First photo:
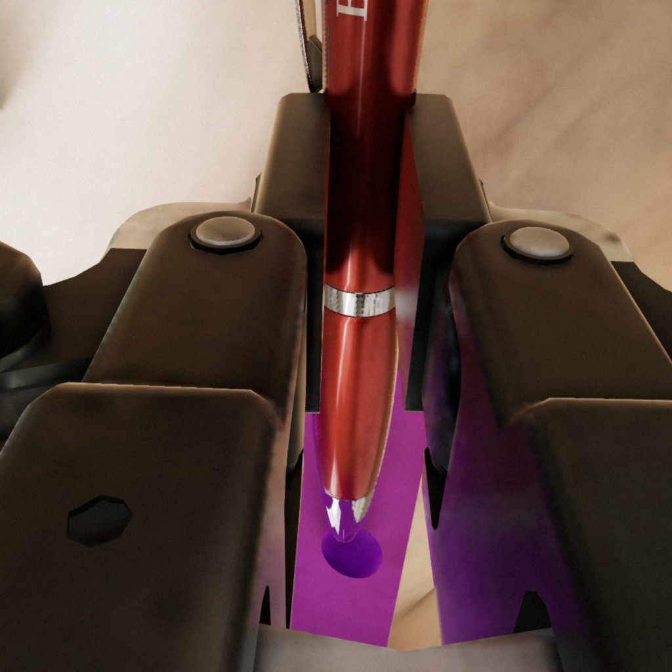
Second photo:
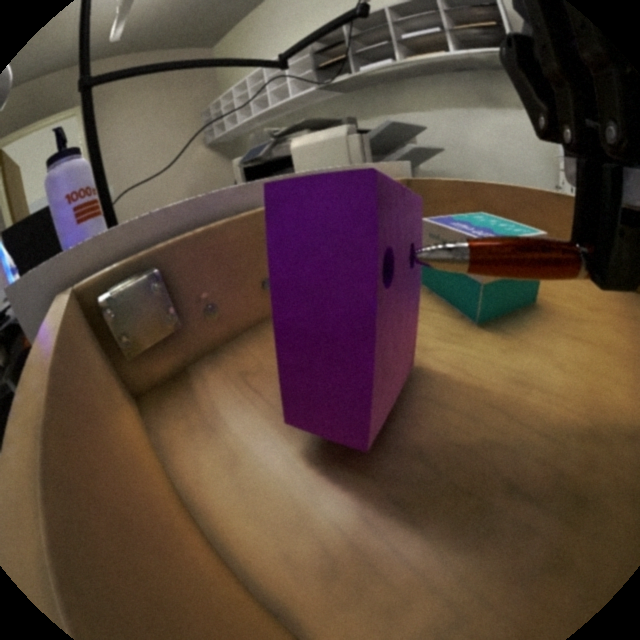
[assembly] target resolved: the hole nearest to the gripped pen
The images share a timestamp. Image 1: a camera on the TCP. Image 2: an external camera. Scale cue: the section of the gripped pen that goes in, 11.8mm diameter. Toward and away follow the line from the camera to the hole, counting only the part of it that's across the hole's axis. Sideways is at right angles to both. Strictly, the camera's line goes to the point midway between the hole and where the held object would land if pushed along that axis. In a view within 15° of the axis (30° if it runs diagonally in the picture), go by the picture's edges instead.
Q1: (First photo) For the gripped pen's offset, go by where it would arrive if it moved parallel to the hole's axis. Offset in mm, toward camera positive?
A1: 3.8 mm

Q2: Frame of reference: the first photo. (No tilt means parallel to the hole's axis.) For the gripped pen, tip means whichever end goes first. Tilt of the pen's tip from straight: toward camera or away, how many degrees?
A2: Away, 5°

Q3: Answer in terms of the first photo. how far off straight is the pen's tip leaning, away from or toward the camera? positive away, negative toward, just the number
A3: +5°

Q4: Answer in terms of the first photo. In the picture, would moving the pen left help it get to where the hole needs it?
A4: No

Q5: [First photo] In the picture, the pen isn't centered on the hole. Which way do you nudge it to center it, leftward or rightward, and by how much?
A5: Rightward, 2.5 mm

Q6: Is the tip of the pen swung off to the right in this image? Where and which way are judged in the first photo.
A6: Yes.
